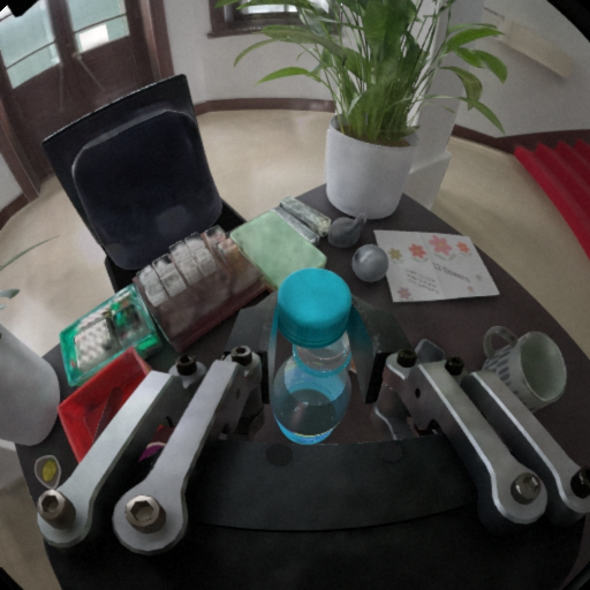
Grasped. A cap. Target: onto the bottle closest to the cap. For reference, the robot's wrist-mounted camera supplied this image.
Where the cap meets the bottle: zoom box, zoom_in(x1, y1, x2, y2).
zoom_in(260, 260, 390, 390)
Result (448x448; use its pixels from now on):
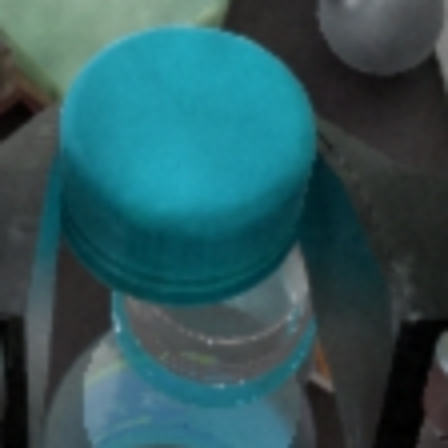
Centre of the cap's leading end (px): (179, 195)
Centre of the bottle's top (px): (225, 263)
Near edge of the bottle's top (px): (210, 350)
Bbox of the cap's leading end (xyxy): [54, 95, 303, 309]
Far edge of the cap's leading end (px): (199, 97)
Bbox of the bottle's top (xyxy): [133, 183, 316, 350]
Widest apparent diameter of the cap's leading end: 250 px
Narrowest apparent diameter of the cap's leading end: 212 px
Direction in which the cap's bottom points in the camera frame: [-0.02, 0.59, 0.81]
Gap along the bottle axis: 5.2 mm
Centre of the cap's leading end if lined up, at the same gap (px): (229, 245)
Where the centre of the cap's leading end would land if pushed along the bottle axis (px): (177, 214)
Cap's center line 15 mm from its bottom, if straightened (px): (187, 132)

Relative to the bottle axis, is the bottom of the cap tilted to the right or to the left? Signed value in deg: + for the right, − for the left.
0

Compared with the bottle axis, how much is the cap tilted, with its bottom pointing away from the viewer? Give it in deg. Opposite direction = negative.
-3

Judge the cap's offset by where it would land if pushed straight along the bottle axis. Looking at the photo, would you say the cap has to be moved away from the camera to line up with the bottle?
No

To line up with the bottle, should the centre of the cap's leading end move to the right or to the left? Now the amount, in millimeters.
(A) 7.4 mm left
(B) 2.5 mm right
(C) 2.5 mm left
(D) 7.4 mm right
D

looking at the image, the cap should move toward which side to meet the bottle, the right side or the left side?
the right side
